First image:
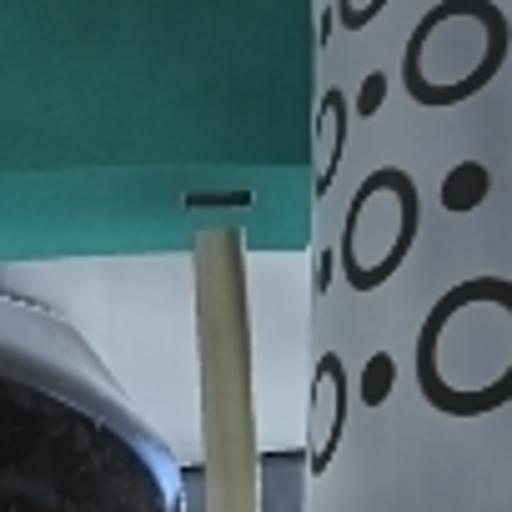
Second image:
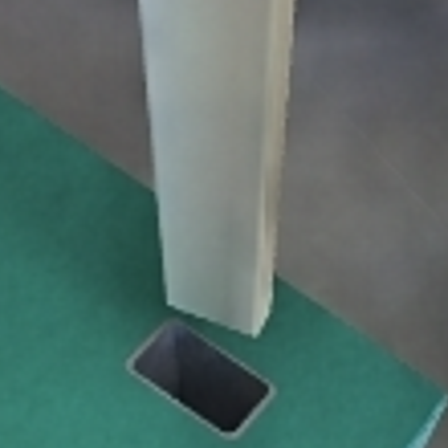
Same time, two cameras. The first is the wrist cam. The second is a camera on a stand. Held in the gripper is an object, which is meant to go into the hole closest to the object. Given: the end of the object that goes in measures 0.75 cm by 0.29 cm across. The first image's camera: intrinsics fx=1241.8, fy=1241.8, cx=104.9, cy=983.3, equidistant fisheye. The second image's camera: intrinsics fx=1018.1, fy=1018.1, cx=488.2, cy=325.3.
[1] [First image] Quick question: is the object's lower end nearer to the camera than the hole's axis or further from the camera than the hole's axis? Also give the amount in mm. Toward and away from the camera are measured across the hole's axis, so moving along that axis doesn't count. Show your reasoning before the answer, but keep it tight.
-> The first image: leading end at [218, 232], hole at [217, 200]
The second image: leading end at [218, 305], hole at [201, 377]
Let g be the gap along the axis, d the offset away from the first image's camera, and s the offset to the right in the first image
s ≈ -0.4 mm
In the first image it looks 4.8 mm out along the axis: 0.9 g + 0.44 d = 4.8
In the second image it looks 5.4 mm out along the axis: 0.41 g - 0.78 d - 0.48 s = 5.4
Solving: g = 6.8 mm, d = -3.1 mm
=> 3.1 mm nearer

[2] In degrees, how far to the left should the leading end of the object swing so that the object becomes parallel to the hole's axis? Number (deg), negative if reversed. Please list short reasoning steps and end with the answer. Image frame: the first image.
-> Leading end at [218, 232]
30 mm back along its center line: [230, 421]
If it were straight, that would be at [235, 422]
The difference has a component of 4.6 px to the left
At about 7.21 px/mm, that's 4.6 / 7.21 = 0.6 mm
Its rear end leans asin(0.6 / 30) = 1° that way, so its leading end points to the right
=> 1

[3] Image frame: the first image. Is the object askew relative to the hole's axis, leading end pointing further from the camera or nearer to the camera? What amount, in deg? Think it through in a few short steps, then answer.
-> If it were straight, the object would be seen about 65° from end-on
It's seen about 64° from end-on
Its rear end leans 65 - 64 = 1° nearer to the camera, so its leading end points further from the camera
=> 1° further

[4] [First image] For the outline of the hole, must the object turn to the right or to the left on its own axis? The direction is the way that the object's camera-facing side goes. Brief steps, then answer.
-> Across its leading end, its midline runs from [192, 234] to [243, 229]
Matched to the hole, that would run from [192, 232] to [243, 232]
So it's rolled about 15° to the left
=> right
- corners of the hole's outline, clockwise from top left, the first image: [185, 193], [252, 192], [248, 207], [182, 208]
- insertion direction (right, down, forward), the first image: [-0.06, -0.98, -0.17]
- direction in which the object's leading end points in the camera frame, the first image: [-0.04, -0.99, -0.15]
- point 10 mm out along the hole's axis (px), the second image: [201, 320]
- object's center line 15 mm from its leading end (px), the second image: [219, 187]
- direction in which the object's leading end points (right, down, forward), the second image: [-0.23, 0.48, 0.85]
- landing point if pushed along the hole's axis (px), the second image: [217, 345]
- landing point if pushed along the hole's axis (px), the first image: [213, 191]
